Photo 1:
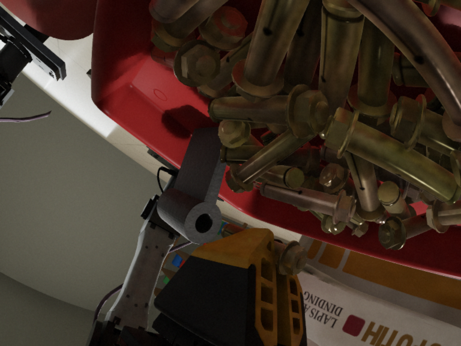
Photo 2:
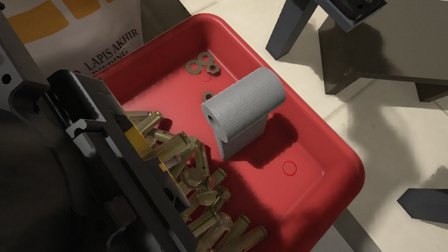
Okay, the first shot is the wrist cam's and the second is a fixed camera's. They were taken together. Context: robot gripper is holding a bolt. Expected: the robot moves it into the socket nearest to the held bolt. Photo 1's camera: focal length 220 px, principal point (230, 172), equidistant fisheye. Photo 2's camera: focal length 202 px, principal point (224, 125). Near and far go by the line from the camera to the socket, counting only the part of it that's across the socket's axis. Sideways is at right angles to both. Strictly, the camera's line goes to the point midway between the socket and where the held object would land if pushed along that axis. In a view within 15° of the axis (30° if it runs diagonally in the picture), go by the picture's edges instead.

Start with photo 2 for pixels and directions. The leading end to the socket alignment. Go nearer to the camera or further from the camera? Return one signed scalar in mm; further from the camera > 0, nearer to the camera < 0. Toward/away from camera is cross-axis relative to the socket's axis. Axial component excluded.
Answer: -3.9

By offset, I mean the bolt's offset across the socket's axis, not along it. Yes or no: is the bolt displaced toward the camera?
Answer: No

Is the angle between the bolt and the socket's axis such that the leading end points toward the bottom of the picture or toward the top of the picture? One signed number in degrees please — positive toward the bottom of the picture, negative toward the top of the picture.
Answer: -1

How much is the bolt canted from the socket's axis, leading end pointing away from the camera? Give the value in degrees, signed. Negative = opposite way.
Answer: -1

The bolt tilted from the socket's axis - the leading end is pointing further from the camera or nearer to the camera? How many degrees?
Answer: 1 degree nearer
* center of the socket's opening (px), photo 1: (204, 223)
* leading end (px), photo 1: (226, 230)
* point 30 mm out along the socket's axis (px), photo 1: (230, 237)
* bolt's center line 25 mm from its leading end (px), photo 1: (253, 242)
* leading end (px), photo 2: (187, 136)
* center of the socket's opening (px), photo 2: (214, 123)
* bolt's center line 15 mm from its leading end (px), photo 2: (169, 148)
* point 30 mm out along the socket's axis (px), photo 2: (178, 147)
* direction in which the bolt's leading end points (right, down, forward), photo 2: [0.80, -0.57, 0.21]
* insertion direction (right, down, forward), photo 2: [0.80, -0.55, 0.23]
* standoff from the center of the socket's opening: 20.4 mm
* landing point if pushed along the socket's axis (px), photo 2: (210, 120)
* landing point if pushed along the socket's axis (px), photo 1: (209, 221)

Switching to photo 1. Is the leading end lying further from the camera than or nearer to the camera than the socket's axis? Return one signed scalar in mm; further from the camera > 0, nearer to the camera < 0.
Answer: 4.0

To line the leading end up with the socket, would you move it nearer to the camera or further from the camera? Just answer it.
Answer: nearer
